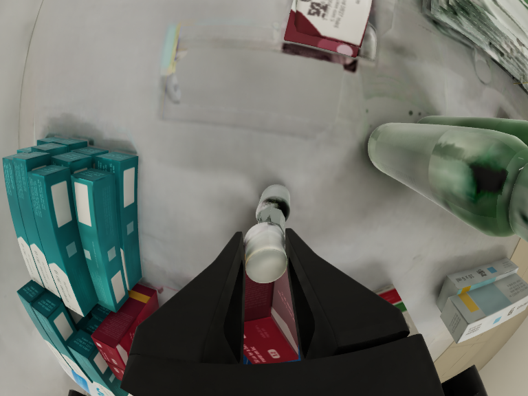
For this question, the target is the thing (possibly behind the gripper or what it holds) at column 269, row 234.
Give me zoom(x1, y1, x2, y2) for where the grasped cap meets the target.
zoom(200, 200, 300, 300)
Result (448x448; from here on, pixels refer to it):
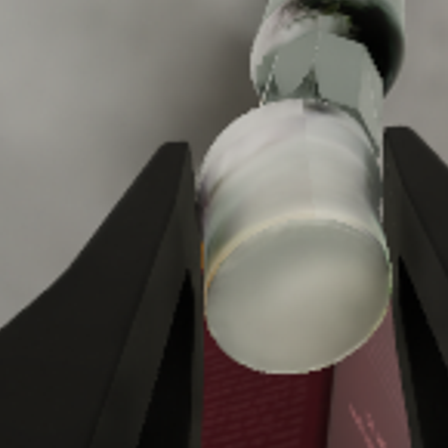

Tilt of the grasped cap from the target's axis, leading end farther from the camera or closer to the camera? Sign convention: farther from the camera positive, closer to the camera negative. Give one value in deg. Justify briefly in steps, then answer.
If it were straight, the grasped cap would be seen about 29° from end-on
It's seen about 23° from end-on
Its rear end leans 29 - 23 = 6° closer to the camera, so its leading end points farther from the camera
=> 6

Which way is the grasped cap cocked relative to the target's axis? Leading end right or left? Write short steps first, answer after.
Leading end at (286, 179)
20 mm back along its center line: (293, 254)
If it were straight, that would be at (267, 269)
The difference has a component of 23.2 px right
At about 9.71 px/mm, that's 23.2 / 9.71 = 2.4 mm
Its rear end leans asin(2.4 / 20) = 7° that way, so its leading end points left
=> Left

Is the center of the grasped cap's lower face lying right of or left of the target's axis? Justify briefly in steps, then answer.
Leading end at (286, 179), target at (312, 154)
Gap along the axis ≈ 10.0 mm
Pushed straight on, it lands at (293, 142)
Its miss has a component of 20.0 px left
Scale that way ≈ 7.72 px/mm
Offset = 20.0 / 7.72 = 2.6 mm
=> Left

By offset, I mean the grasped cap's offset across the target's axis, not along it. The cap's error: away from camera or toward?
Toward the camera.

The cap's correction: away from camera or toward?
Away from the camera.

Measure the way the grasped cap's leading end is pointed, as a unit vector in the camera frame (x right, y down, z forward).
[-0.04, -0.22, 0.97]

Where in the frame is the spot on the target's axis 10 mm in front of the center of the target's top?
(305, 191)
